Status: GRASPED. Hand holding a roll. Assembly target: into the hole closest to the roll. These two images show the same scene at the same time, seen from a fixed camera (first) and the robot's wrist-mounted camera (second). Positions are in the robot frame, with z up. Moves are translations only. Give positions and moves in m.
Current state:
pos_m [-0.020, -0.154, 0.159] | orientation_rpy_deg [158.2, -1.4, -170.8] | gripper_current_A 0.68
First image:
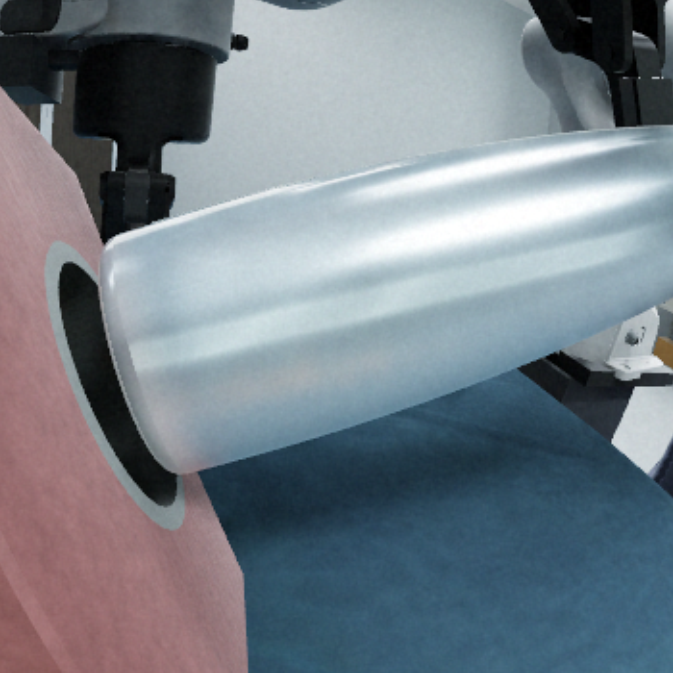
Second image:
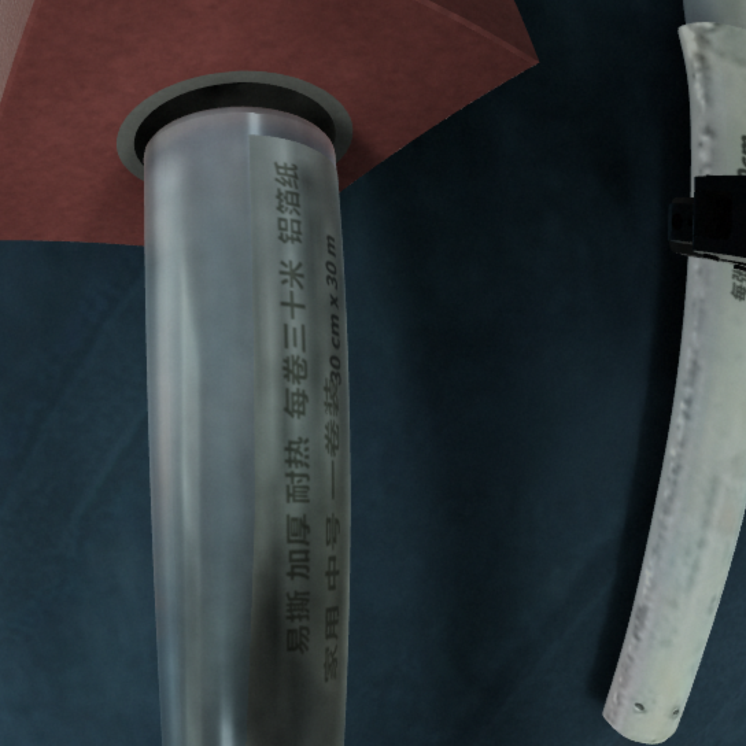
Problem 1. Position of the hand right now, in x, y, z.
[-0.020, -0.154, 0.159]
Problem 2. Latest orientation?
[158.2, -1.4, -170.8]
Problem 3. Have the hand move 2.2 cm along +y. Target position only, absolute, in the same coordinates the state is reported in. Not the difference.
[-0.020, -0.132, 0.159]
